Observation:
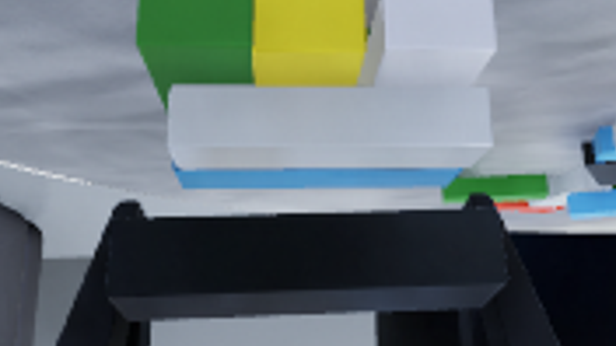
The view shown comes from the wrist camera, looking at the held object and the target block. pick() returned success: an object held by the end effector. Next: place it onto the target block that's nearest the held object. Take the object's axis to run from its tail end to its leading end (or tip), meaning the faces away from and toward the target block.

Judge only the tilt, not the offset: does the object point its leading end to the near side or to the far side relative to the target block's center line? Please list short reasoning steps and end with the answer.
If it were straight, the object would be seen about 82° from end-on
It's seen about 73° from end-on
Its tail end leans 82 - 73 = 9° to the near side, so its leading end points to the far side
Answer: far side
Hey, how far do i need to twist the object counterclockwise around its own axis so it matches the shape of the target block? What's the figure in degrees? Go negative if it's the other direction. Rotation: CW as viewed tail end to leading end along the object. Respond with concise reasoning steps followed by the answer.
Across its leading end, its midline runs from (122, 235) to (486, 224)
Matched to the target block, that would run from (121, 234) to (485, 224)
So it's rolled about 1° counterclockwise
Answer: -1
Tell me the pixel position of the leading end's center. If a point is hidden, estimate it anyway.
(307, 229)
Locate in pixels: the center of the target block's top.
(308, 69)
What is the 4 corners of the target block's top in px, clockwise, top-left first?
(250, 50), (369, 51), (358, 86), (253, 86)
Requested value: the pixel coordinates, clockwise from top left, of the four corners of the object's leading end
(110, 217), (499, 206), (475, 240), (132, 251)
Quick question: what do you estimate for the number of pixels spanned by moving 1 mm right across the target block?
6.7
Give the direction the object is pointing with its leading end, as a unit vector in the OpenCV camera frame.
[-0.05, -0.88, 0.47]
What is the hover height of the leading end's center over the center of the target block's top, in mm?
23.7
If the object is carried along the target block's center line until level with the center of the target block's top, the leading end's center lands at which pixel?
(306, 70)
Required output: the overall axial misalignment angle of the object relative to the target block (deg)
8
